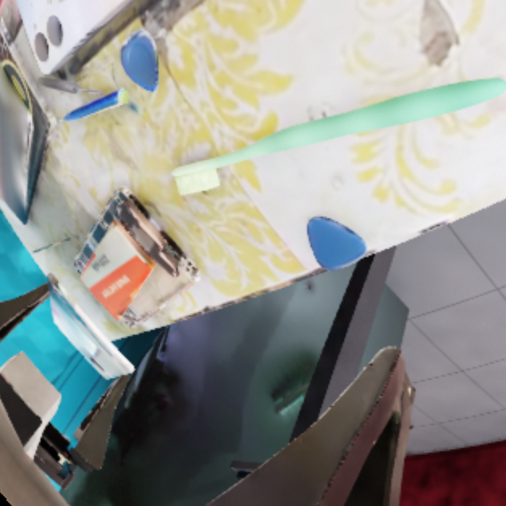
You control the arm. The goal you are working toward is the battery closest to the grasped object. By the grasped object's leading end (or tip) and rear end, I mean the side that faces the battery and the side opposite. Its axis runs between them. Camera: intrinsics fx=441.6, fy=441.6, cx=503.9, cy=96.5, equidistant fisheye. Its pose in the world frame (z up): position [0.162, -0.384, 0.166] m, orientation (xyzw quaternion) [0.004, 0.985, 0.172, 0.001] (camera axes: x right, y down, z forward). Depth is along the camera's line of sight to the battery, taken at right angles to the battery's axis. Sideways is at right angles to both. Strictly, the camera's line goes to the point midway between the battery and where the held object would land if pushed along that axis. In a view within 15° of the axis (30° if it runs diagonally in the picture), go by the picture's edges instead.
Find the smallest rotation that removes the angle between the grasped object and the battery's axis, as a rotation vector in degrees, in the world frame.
[2, -9, 0]
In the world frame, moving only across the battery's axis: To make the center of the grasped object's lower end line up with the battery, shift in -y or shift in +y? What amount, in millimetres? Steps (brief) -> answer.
Move down in the image ≈ -10.0 mm, along [-0.57, 0.82, 0.00]
Move away from the camera ≈ -33.9 mm, along [0.82, 0.57, 0.00]
y: -10.0 × 0.82 + -33.9 × 0.57 = -27.5 mm
Answer: 27.5 mm -y
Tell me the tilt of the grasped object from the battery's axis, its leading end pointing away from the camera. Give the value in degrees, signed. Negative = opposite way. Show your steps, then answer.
If it were straight, the grasped object would be seen about 74° from end-on
It's seen about 82° from end-on
Its rear end leans 82 - 74 = 8° away from the camera, so its leading end points toward the camera
Answer: -8
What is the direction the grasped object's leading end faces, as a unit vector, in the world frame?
[-0.15, -0.04, -0.99]
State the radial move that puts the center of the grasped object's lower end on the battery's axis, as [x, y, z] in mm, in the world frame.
[-22.0, -27.7, 0.0]
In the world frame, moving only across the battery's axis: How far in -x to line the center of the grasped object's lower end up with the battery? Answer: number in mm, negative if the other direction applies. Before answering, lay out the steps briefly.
Move down in the image ≈ -10.0 mm, along [-0.57, 0.82, 0.00]
Move away from the camera ≈ -33.9 mm, along [0.82, 0.57, 0.00]
x: -10.0 × -0.57 + -33.9 × 0.82 = -22.1 mm
Answer: 22.1
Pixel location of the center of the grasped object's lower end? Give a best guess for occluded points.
(83, 335)
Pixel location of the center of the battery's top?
(113, 279)
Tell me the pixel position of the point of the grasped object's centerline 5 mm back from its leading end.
(79, 339)
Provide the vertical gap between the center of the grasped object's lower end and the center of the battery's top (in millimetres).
42.8
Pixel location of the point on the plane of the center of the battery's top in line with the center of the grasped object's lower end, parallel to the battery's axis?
(112, 300)
